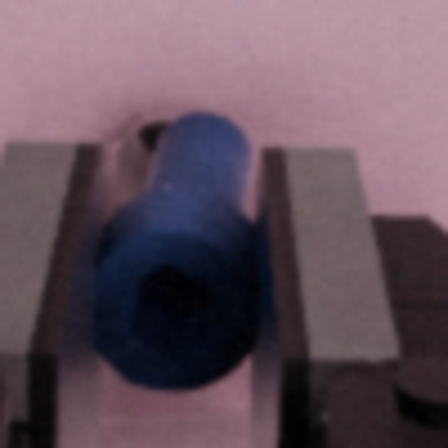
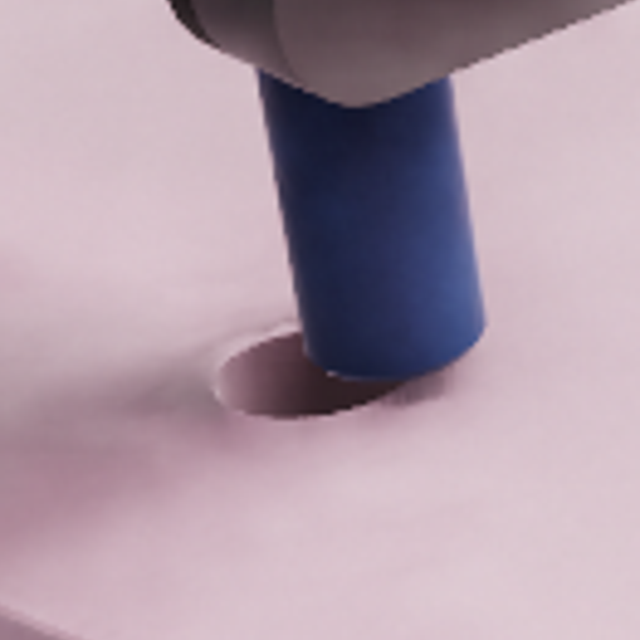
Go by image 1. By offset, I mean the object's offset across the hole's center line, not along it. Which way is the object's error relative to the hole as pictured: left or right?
Right

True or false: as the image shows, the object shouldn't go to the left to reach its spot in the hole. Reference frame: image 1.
False

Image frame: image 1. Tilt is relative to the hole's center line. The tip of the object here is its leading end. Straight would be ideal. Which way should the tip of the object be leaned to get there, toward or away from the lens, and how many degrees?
Away from the lens, 2°

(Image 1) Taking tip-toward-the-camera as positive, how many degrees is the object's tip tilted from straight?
2 degrees

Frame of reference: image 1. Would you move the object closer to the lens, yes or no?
No

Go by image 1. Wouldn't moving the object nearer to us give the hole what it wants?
No

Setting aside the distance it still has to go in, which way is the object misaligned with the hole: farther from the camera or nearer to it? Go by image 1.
Nearer
